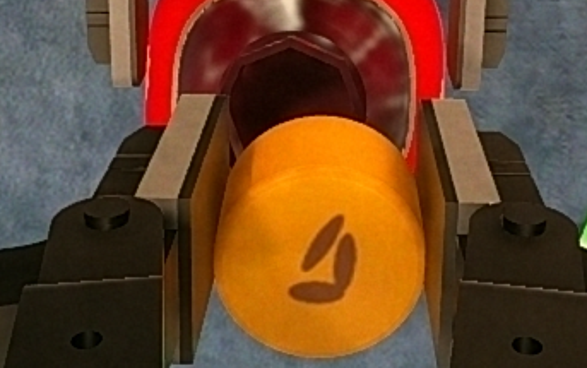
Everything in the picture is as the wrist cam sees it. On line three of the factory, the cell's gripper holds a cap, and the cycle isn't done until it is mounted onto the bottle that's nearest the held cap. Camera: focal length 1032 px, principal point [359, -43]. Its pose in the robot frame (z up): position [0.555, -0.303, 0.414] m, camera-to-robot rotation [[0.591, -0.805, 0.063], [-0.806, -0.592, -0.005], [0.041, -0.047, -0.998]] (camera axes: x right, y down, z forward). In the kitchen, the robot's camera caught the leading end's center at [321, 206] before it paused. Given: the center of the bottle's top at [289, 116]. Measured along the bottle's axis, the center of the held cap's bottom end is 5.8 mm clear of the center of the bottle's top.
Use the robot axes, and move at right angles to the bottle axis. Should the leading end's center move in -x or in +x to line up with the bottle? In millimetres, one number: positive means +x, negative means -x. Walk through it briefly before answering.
Move right ≈ -5.2 mm, along [0.59, -0.81, 0.00]
Move down in the image ≈ -13.3 mm, along [-0.81, -0.59, 0.00]
x: -5.2 × 0.59 + -13.3 × -0.81 = 7.7 mm
So: +7.7
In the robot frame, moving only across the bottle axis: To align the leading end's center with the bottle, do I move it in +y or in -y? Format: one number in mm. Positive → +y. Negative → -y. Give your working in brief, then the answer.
Move right ≈ -5.2 mm, along [0.59, -0.81, 0.00]
Move down in the image ≈ -13.3 mm, along [-0.81, -0.59, 0.00]
y: -5.2 × -0.81 + -13.3 × -0.59 = 12.1 mm
So: +12.1
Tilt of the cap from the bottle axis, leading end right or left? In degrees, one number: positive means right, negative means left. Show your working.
Leading end at [321, 206]
10 mm back along its center line: [320, 239]
If it were straight, that would be at [321, 219]
The difference has a component of 0.9 px left
At about 6.88 px/mm, that's 0.9 / 6.88 = 0.1 mm
Its rear end leans asin(0.1 / 10) = 1° that way, so its leading end points right
So: +1
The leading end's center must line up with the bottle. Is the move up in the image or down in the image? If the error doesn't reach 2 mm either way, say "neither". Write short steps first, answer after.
Leading end at [321, 206], bottle at [289, 116]
Gap along the axis ≈ 5.8 mm
Pushed straight on, it lands at [321, 199]
Its miss has a component of 83.2 px down in the image
Scale that way ≈ 6.27 px/mm
Offset = 83.2 / 6.27 = 13.3 mm
So: up
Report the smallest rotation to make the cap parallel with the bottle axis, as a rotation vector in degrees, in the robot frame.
[-9, 14, 0]
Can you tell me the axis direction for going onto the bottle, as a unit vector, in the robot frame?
[0.00, 0.00, -1.00]
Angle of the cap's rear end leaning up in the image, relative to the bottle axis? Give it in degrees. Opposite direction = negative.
-17
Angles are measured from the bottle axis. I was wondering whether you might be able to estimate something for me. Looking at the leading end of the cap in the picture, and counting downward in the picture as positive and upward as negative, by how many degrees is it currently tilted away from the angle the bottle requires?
-17°
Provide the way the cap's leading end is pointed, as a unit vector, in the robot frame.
[0.24, 0.16, -0.96]
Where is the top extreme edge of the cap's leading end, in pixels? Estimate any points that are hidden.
[321, 114]
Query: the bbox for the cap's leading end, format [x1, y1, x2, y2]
[223, 115, 418, 293]
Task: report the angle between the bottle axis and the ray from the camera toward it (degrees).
6 degrees
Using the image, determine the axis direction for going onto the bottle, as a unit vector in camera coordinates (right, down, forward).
[-0.04, 0.05, 1.00]
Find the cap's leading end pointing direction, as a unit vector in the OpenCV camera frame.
[-0.03, -0.24, 0.97]
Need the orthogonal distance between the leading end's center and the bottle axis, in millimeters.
14.2 mm
